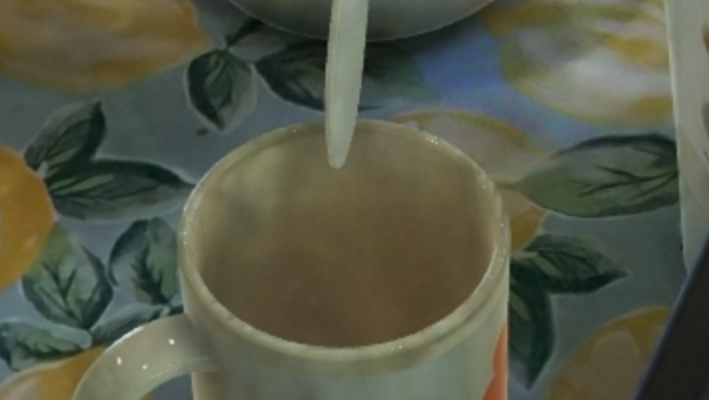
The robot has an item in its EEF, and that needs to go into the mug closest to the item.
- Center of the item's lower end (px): (336, 168)
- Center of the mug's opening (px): (343, 232)
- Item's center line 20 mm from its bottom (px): (343, 95)
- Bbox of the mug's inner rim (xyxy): [193, 128, 495, 346]
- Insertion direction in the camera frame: [0.01, 0.81, 0.59]
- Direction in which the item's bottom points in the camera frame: [-0.09, 0.94, 0.32]
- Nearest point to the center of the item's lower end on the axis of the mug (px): (342, 204)
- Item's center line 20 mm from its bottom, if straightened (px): (334, 108)
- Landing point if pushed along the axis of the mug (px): (337, 196)
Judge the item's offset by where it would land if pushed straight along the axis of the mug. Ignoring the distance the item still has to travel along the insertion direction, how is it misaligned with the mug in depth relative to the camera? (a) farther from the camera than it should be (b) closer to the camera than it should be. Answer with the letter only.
a
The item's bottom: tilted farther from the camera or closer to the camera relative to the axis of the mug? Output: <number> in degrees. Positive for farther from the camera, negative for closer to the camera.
-17
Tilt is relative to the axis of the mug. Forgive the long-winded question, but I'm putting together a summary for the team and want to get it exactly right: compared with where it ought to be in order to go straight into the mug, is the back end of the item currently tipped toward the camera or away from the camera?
Away
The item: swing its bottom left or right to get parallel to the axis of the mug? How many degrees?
7 deg right
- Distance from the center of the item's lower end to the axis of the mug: 12.9 mm
